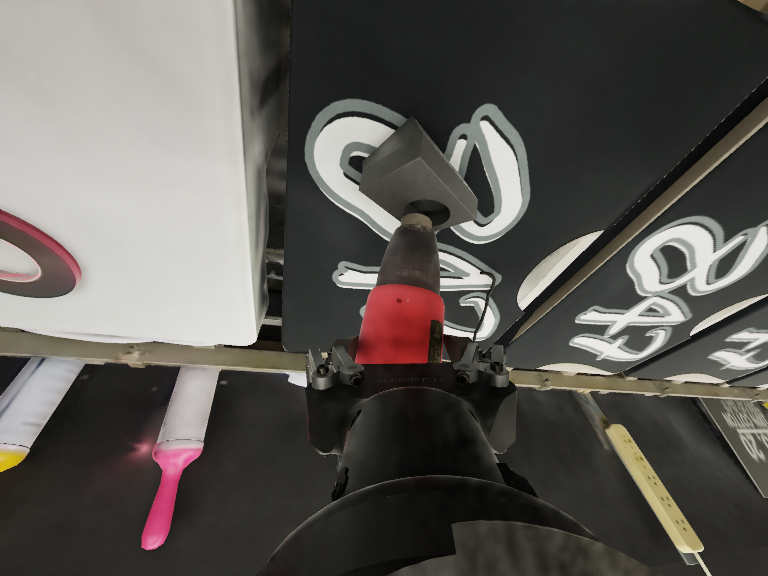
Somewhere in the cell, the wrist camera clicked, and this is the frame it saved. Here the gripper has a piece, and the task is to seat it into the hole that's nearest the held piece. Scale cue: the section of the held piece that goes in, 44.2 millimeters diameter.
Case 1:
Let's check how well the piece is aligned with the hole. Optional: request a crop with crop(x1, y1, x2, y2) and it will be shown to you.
crop(310, 160, 530, 380)
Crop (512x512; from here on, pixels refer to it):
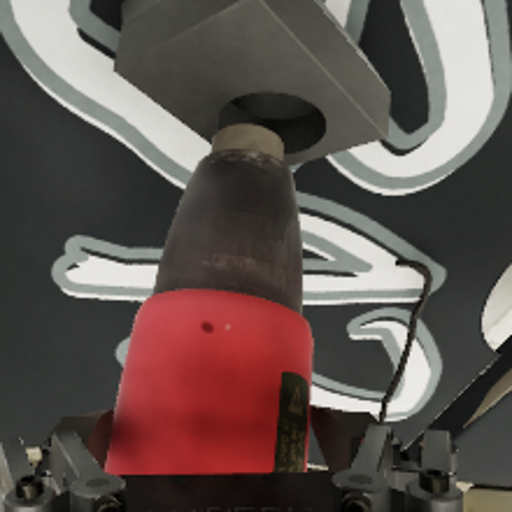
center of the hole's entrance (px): [271, 126]
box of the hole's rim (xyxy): [217, 91, 326, 155]
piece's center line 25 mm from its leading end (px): [241, 194]
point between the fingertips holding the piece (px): [210, 408]
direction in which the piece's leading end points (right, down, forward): [0.15, -0.94, 0.31]
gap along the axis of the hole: 4 mm
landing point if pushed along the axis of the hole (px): [248, 136]
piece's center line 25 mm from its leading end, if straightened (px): [241, 194]
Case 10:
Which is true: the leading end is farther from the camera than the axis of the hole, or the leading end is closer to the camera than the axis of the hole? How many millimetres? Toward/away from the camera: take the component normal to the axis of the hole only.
10 mm farther
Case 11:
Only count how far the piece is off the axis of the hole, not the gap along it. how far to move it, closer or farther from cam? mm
closer, 10 mm
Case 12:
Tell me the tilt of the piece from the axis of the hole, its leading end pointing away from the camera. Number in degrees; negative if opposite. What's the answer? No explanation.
1
